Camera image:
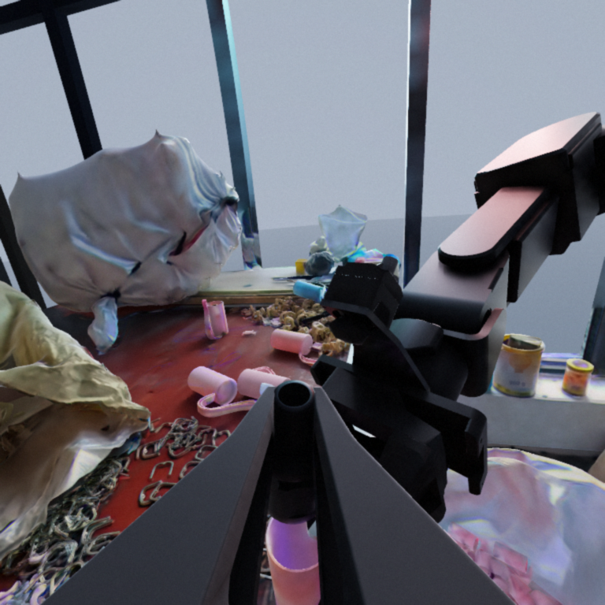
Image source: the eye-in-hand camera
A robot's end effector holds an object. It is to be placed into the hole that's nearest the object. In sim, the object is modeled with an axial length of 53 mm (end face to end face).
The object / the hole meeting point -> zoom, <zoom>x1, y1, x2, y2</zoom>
<zoom>130, 285, 450, 605</zoom>
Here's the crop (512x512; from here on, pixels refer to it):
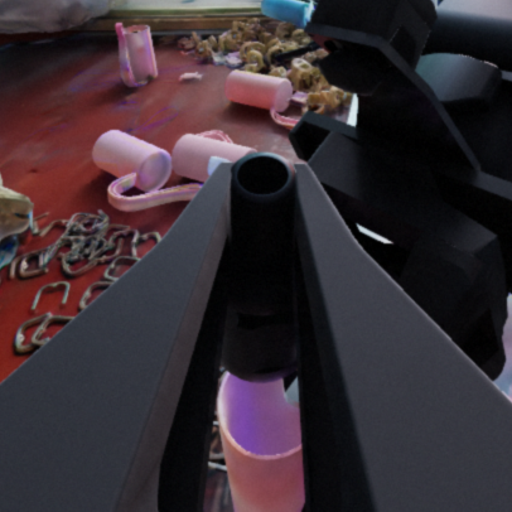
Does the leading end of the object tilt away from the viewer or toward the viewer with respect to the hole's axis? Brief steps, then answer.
Leading end at (261, 324)
50 mm back along its center line: (262, 184)
If it were straight, that would be at (240, 157)
The difference has a component of 25.9 px toward the viewer
At about 2.75 px/mm, that's 25.9 / 2.75 = 9.4 mm
Its rear end leans asin(9.4 / 50) = 11° that way, so its leading end points away from the viewer
Final answer: away
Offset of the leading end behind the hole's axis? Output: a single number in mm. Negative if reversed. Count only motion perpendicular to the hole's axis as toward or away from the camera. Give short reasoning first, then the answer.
Leading end at (261, 324), hole at (271, 396)
Gap along the axis ≈ 28.8 mm
Pushed straight in, it lands at (271, 403)
Its miss has a component of 6.4 px toward the viewer
Scale that way ≈ 3.76 px/mm
Offset = 6.4 / 3.76 = 1.7 mm
Final answer: -1.7
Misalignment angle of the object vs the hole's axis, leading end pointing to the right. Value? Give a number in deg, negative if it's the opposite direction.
-4
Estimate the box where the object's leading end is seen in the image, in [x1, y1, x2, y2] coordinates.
[208, 275, 315, 385]
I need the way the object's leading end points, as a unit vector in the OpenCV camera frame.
[-0.02, 0.88, 0.48]
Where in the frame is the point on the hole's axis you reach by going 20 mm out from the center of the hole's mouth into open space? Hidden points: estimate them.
(265, 343)
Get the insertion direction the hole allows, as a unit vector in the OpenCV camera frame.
[0.08, 0.94, 0.32]
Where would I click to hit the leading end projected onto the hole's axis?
(262, 318)
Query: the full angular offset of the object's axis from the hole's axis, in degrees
12°
